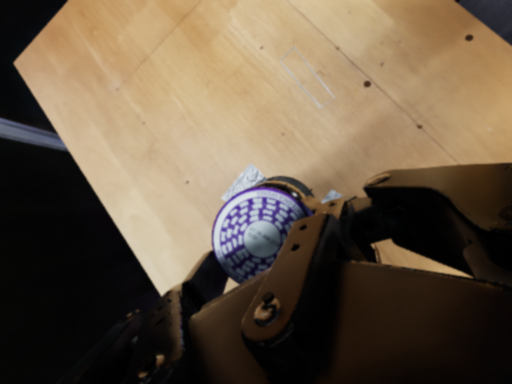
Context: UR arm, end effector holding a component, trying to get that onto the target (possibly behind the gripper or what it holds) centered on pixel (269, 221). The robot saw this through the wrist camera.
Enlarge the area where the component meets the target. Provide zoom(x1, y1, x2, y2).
zoom(140, 140, 330, 330)
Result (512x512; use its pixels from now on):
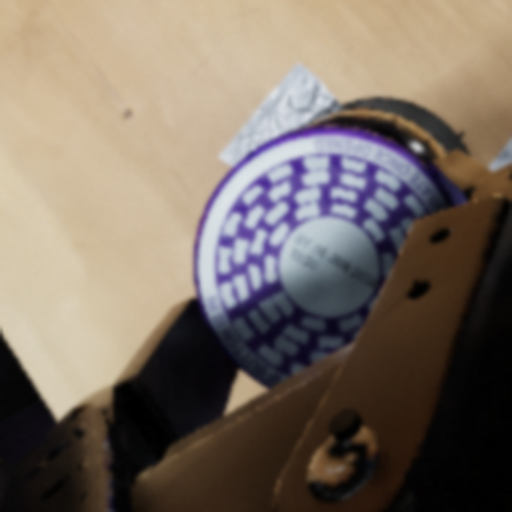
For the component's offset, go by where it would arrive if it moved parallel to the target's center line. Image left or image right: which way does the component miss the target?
Image left
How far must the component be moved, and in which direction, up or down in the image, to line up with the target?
8.1 mm up
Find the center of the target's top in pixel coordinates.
(348, 218)
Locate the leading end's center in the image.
(330, 259)
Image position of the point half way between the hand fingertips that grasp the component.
(334, 258)
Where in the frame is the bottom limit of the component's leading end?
(331, 392)
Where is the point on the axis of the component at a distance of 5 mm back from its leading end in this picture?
(329, 264)
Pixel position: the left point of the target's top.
(248, 217)
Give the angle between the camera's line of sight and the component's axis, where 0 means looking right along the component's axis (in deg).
14°
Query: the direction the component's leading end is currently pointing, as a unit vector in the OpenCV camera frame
[0.09, -0.02, 1.00]
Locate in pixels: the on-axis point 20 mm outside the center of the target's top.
(339, 226)
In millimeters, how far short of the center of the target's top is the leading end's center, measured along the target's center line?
Can't tell exactly when looking along the axis: probably 12 to 28 mm. A look from the side would settle it.
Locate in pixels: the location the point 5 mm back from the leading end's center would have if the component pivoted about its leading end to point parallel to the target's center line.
(327, 262)
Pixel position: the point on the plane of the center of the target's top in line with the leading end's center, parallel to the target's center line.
(341, 246)
